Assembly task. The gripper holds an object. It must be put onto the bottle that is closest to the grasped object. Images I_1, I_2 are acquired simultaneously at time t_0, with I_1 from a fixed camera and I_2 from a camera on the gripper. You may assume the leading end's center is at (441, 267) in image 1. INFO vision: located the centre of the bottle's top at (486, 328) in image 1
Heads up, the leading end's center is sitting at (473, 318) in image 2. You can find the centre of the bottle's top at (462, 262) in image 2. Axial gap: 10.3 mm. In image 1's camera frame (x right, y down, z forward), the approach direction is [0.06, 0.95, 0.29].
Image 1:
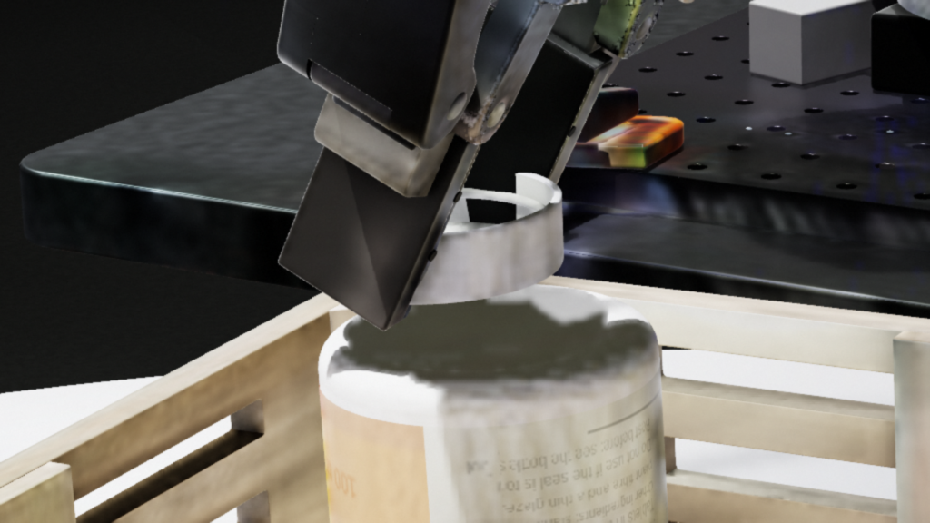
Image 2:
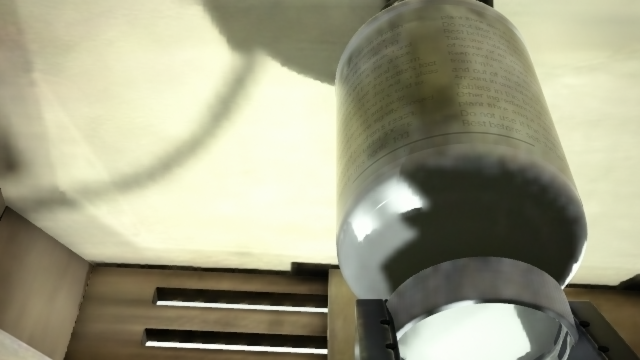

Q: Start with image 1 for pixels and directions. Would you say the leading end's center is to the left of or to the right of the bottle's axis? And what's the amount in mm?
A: Left, 6.5 mm

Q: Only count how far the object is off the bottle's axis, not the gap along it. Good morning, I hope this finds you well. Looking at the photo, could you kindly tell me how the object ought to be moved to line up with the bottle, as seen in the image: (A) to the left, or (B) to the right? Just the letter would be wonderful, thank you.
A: B

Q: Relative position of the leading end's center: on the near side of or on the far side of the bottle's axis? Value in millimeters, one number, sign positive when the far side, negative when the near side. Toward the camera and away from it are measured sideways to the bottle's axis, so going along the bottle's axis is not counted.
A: 1.5

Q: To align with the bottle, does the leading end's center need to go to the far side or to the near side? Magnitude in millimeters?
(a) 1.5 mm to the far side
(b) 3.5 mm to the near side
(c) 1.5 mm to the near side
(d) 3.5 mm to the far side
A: c

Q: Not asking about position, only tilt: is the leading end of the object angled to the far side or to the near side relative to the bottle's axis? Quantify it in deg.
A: 0 degrees

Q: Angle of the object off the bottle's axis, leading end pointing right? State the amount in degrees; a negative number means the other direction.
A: 0
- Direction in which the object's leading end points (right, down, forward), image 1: [0.07, 0.95, 0.29]
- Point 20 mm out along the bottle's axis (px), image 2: (474, 336)
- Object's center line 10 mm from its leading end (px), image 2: (480, 357)
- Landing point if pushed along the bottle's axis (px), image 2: (467, 281)
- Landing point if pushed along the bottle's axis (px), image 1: (446, 328)
